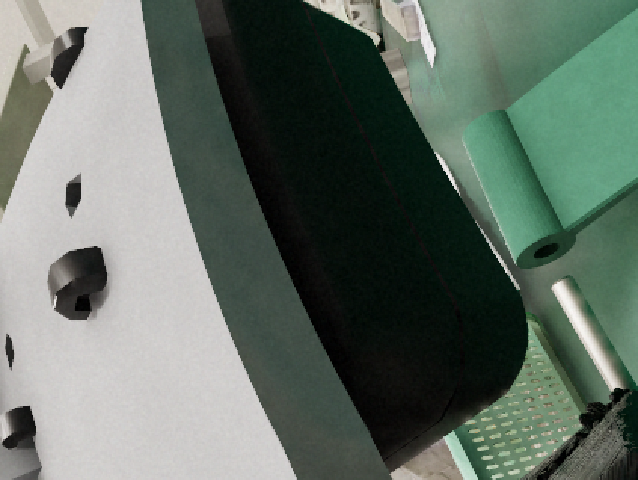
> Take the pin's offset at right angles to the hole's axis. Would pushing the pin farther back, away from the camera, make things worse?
Yes
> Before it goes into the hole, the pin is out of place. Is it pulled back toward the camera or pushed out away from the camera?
Pushed out
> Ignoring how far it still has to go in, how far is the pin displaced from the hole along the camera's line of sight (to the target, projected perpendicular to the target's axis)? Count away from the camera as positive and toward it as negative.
+6.1 mm
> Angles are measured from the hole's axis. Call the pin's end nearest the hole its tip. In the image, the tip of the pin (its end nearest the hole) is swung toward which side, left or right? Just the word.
left
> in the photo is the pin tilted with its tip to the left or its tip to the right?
left
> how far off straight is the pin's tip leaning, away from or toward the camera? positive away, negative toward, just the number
-11°
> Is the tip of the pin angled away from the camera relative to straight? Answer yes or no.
no
